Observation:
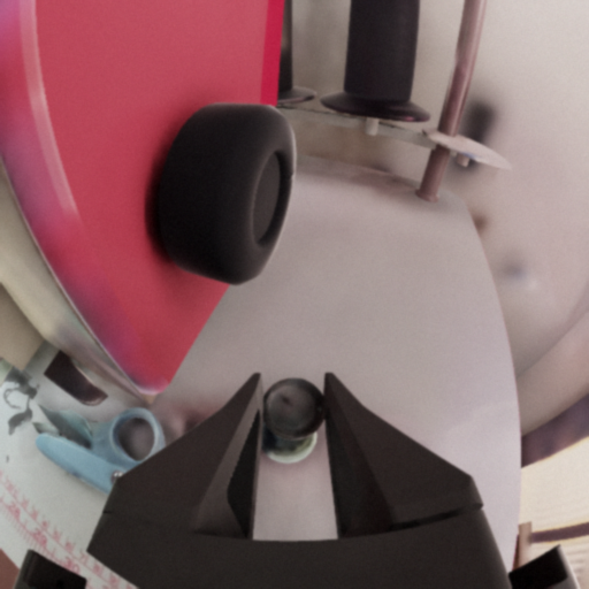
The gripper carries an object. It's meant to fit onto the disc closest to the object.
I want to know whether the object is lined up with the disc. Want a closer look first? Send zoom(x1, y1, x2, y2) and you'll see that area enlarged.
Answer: zoom(240, 360, 360, 480)
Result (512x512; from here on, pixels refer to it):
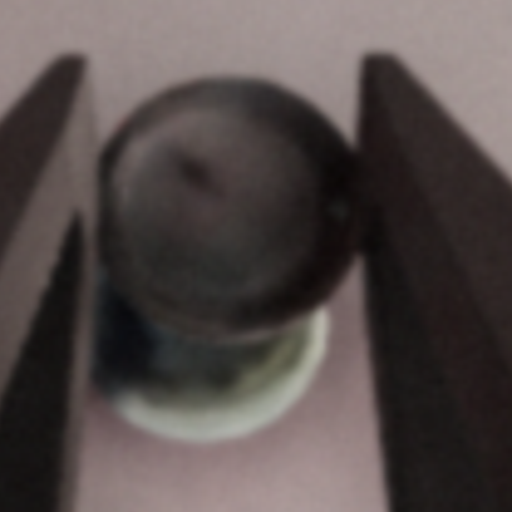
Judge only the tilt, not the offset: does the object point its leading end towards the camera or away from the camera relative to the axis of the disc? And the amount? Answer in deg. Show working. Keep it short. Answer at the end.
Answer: Leading end at (228, 209)
10 mm back along its center line: (227, 186)
If it were straight, that would be at (235, 173)
The difference has a component of 13.7 px towards the camera
At about 10.05 px/mm, that's 13.7 / 10.05 = 1.4 mm
Its top leans asin(1.4 / 10) = 8° that way, so its leading end points away from the camera
Answer: 8 deg away
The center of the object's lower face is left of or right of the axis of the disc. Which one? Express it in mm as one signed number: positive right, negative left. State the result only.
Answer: 0.9
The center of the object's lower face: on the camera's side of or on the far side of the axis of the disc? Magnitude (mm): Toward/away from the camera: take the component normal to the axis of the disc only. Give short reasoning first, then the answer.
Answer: Leading end at (228, 209), disc at (200, 316)
Gap along the axis ≈ 28.8 mm
Pushed straight on, it lands at (213, 289)
Its miss has a component of 28.7 px away from the camera
Scale that way ≈ 7.89 px/mm
Offset = 28.7 / 7.89 = 3.6 mm
Answer: 3.6 mm to the far side
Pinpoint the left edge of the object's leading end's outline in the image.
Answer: (94, 186)
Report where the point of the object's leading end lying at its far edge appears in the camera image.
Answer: (249, 84)
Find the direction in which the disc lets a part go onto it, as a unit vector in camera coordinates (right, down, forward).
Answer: [-0.06, 0.68, 0.73]
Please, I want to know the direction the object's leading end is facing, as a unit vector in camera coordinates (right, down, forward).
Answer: [0.01, 0.58, 0.82]
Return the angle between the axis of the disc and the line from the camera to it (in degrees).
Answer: 15
